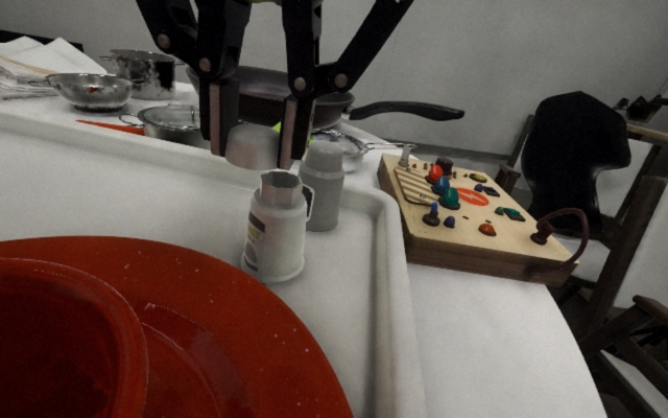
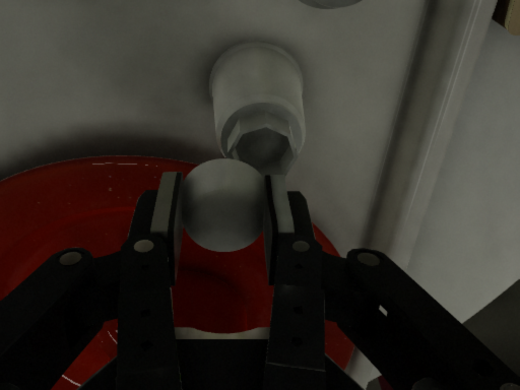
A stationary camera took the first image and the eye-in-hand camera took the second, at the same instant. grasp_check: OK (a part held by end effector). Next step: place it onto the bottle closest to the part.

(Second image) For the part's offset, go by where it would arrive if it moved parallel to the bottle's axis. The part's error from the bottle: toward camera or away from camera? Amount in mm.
Away from camera, 8.8 mm.
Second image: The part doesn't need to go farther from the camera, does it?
No, it doesn't.
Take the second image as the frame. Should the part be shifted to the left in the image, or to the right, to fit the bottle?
It should be shifted to the right.
